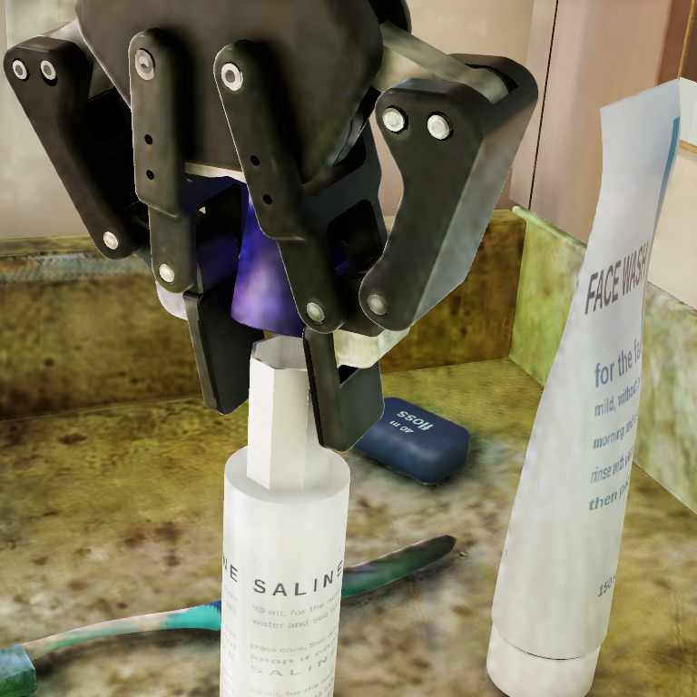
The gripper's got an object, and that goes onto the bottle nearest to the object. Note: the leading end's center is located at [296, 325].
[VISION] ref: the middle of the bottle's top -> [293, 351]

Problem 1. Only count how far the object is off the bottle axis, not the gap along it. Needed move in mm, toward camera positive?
2.2 mm
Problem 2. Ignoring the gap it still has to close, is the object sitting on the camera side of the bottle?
No
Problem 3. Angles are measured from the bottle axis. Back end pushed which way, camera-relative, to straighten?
Toward the camera.
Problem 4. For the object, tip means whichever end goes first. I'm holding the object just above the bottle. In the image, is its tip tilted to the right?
No
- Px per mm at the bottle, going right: 3.8
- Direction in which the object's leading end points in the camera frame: [-0.17, 0.97, 0.18]
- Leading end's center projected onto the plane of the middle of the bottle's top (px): [295, 348]
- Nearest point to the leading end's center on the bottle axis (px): [294, 329]
